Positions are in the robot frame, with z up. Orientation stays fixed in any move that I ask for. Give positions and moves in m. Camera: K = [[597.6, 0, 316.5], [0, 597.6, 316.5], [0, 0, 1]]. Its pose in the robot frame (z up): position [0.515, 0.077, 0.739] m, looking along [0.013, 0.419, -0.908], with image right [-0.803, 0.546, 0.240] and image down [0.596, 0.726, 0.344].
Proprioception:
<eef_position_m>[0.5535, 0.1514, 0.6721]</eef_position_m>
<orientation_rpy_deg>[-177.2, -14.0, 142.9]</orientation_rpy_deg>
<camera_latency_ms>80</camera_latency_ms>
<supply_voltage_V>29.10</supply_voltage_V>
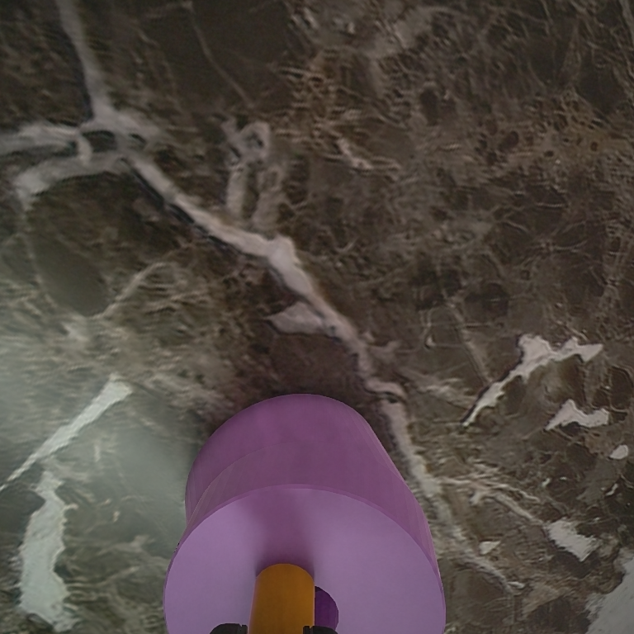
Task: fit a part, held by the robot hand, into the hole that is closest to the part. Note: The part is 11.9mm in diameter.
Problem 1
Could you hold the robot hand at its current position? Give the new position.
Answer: [0.5535, 0.1514, 0.6721]
